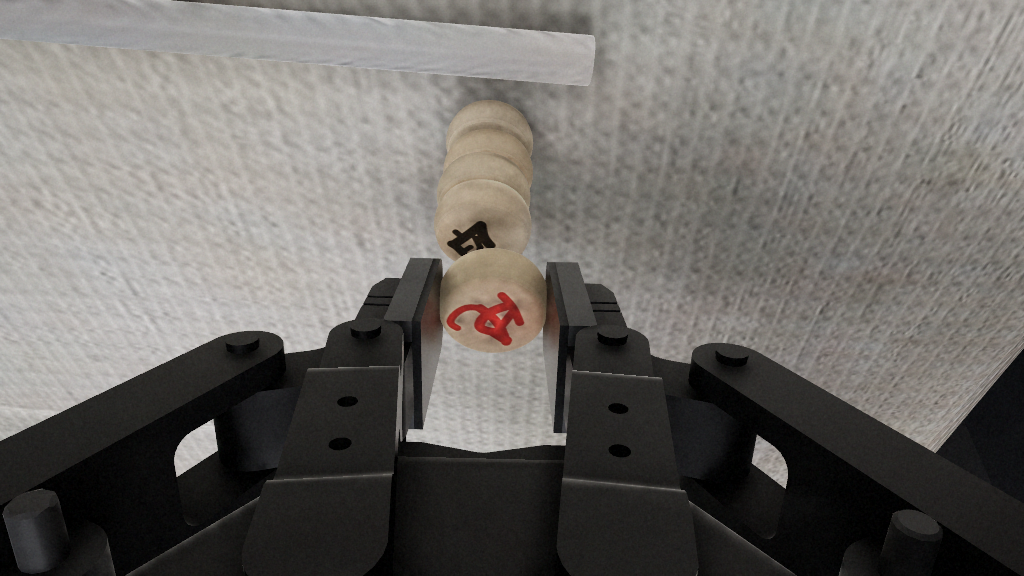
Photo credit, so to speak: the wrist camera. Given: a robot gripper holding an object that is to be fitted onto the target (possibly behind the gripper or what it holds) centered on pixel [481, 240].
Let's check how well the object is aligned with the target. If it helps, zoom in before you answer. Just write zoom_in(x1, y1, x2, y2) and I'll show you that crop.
zoom_in(380, 130, 660, 410)
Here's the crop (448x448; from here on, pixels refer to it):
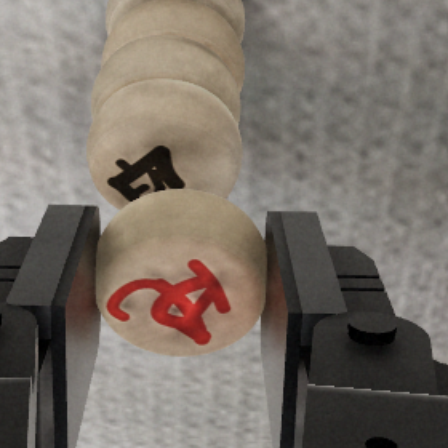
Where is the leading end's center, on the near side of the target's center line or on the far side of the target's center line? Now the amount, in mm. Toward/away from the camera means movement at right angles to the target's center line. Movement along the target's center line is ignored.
5.1 mm to the near side
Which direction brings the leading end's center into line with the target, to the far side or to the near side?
Far side
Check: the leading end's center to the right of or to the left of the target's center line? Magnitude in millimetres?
4.0 mm right
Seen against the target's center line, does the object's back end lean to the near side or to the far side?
Near side
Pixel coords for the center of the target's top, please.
(162, 177)
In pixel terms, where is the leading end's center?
(182, 249)
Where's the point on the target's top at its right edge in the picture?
(235, 183)
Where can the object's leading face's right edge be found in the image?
(263, 254)
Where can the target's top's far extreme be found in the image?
(158, 226)
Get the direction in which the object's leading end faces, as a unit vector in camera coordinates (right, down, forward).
[0.01, -0.65, 0.76]
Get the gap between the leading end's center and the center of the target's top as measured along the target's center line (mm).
19.3
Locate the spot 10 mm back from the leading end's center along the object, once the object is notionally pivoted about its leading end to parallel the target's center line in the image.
(178, 302)
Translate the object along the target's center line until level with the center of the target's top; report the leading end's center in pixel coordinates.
(189, 156)
